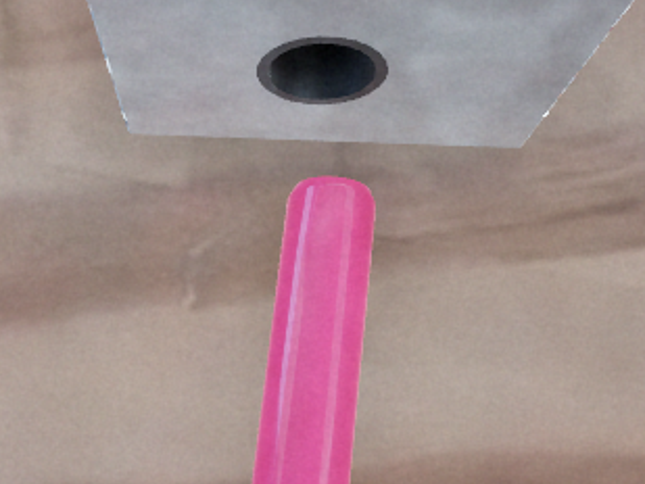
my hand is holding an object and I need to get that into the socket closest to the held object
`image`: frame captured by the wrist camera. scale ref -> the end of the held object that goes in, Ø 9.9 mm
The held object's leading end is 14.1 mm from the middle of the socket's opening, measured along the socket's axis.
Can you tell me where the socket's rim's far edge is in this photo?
(320, 99)
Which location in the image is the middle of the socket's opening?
(321, 73)
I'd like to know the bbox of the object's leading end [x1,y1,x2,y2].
[288, 173, 377, 206]
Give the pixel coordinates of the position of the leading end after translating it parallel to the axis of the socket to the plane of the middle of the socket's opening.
(338, 69)
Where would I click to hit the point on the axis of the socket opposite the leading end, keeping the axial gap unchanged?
(315, 193)
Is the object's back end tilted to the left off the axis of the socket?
yes
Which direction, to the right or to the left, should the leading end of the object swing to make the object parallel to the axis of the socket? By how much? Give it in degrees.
3° left
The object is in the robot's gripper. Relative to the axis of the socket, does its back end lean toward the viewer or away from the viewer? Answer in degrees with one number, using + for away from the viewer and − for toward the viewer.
+1
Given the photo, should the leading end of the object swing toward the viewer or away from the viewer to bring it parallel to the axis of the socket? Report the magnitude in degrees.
1° away
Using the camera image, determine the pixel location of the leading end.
(332, 190)
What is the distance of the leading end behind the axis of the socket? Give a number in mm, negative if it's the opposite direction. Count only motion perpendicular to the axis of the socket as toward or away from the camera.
-0.8
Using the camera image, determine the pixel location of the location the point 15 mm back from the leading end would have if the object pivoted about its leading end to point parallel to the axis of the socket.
(326, 325)
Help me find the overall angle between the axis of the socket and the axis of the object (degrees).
4
